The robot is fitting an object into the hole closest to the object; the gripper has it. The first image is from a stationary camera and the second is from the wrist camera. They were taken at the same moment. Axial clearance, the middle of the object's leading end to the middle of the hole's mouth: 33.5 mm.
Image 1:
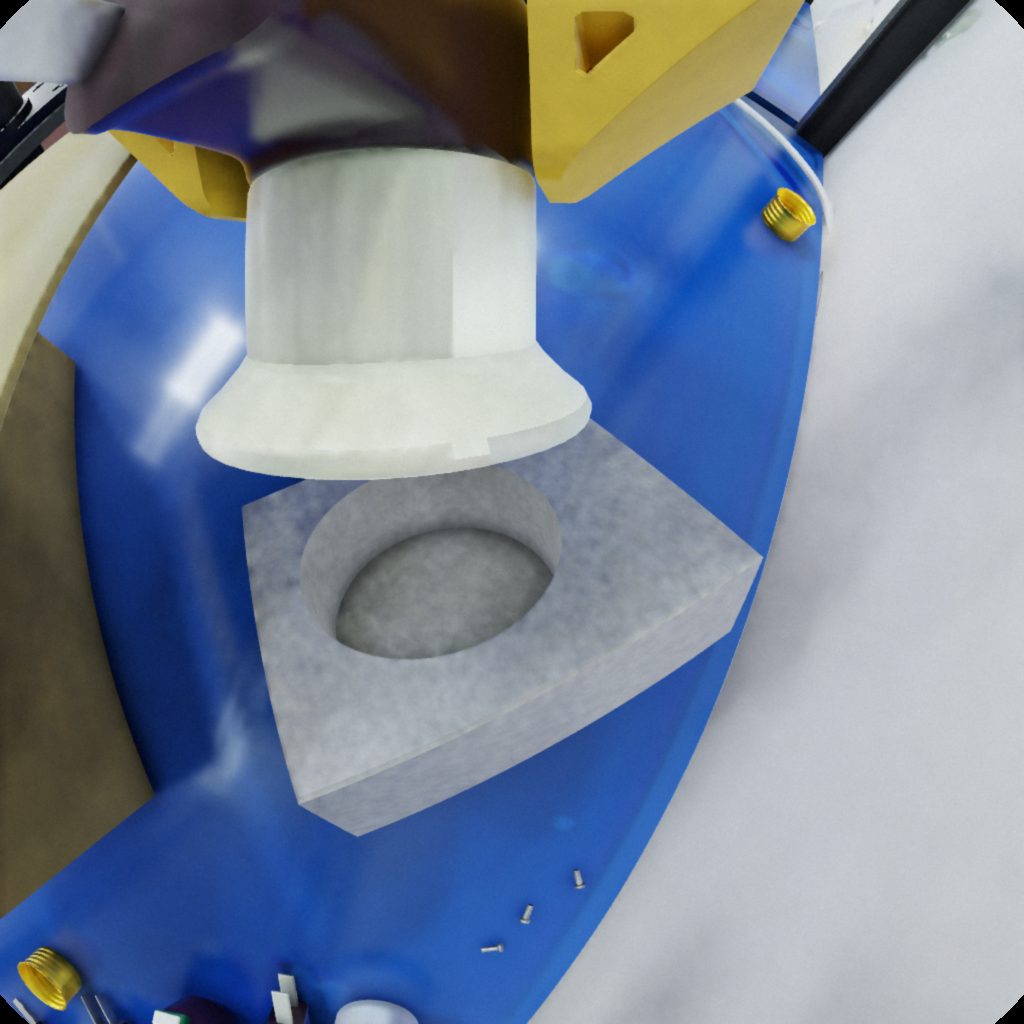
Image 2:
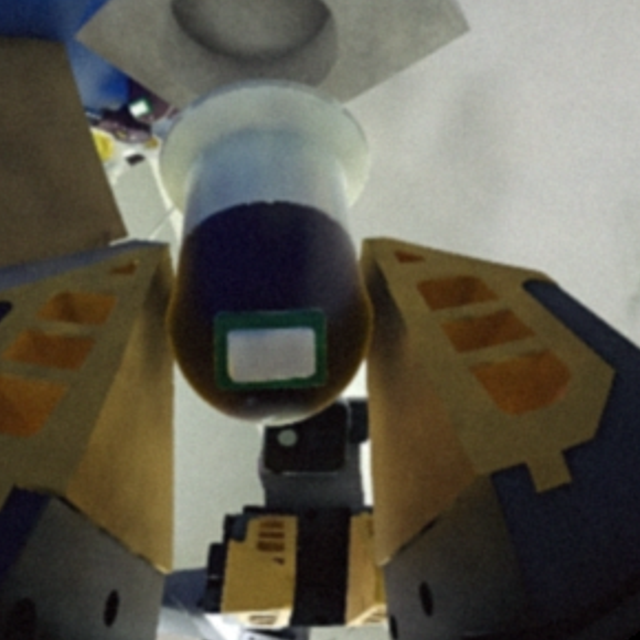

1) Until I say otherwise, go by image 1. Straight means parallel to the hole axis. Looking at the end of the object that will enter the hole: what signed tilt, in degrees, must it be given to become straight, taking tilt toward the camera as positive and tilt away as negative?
-12.0°
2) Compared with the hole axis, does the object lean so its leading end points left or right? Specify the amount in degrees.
10.9 degrees left
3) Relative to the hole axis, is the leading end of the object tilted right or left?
left
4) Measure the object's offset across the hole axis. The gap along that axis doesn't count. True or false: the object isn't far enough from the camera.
True
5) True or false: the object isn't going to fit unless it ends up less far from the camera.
False
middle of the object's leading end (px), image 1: x=393, y=404
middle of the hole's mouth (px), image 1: x=425, y=541
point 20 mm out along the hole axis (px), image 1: x=401, y=453
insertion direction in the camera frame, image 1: [0.08, 0.74, 0.67]
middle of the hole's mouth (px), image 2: x=247, y=47
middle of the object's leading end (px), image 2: x=264, y=168
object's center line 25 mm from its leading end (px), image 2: x=267, y=250
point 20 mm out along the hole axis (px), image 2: x=242, y=103
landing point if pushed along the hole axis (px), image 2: x=267, y=67
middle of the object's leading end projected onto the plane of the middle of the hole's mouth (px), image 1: x=439, y=577
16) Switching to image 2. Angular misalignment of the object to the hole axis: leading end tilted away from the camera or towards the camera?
away
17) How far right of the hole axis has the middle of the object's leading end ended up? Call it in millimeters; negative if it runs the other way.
5.9
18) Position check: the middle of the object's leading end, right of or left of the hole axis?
right
